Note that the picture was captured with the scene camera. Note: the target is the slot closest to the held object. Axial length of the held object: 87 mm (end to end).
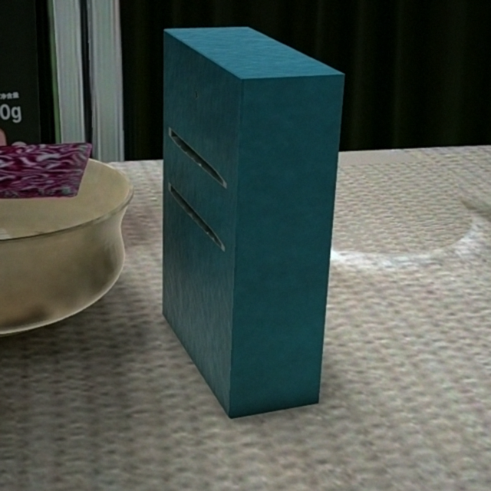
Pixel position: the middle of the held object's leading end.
(85, 168)
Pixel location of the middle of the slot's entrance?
(195, 157)
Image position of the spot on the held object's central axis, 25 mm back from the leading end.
(10, 168)
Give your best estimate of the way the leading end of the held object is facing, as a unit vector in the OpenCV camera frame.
[1.00, -0.01, 0.06]
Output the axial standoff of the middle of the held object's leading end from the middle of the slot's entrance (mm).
39.8 mm
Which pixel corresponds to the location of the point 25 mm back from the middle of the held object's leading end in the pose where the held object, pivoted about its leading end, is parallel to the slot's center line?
(10, 173)
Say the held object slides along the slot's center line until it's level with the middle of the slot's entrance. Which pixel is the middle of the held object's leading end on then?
(197, 159)
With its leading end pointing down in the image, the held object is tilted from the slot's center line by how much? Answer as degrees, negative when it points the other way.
4
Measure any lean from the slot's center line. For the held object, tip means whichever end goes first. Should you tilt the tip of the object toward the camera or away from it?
away
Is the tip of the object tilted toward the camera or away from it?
toward
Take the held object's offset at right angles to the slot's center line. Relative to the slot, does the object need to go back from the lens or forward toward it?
Back from the lens, 2.2 mm.
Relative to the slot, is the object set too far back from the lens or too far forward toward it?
Too far forward toward the lens, 2.2 mm.
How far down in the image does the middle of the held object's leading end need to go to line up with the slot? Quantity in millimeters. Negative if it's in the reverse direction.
-1.0
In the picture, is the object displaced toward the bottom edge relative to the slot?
Yes
